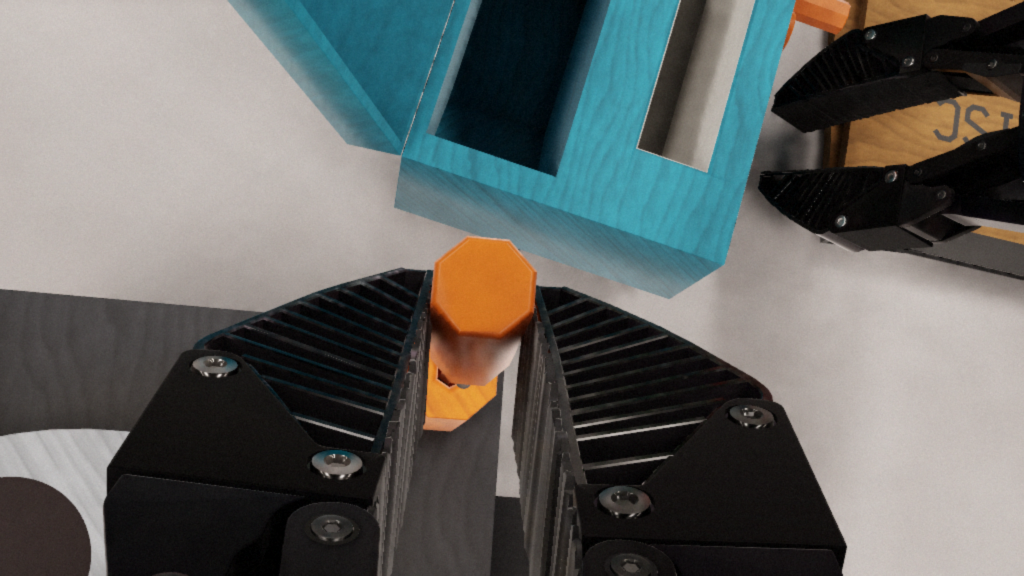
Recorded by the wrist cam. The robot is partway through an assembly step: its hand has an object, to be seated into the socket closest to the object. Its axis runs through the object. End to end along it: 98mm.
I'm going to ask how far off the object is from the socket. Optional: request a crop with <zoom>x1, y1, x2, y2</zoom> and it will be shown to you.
<zoom>380, 320, 510, 450</zoom>
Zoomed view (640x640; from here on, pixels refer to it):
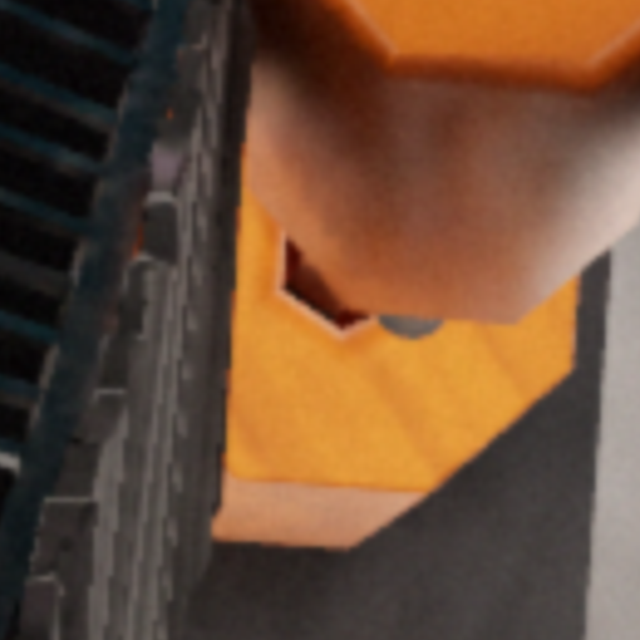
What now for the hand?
Tilt the object's rear end 4° right, pivoting on its bottom. Shift the object 1 mm left and 4 mm toward the top of the picture. Then guide it straight in.
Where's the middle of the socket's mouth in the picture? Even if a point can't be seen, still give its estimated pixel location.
[350, 254]
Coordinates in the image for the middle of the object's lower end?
[411, 304]
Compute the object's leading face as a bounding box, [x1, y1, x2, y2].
[371, 264, 450, 343]
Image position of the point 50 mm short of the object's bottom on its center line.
[450, 120]
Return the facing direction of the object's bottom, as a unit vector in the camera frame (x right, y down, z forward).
[-0.07, 0.21, 0.97]
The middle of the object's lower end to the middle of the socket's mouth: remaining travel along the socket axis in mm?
Hard to tell when looking along the axis: about 0 to 21 mm. A look from the side would help.
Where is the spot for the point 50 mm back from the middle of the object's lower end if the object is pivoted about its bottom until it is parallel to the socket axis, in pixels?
[546, 162]
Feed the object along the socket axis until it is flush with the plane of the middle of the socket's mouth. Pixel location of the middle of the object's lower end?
[374, 341]
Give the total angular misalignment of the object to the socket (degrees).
4°
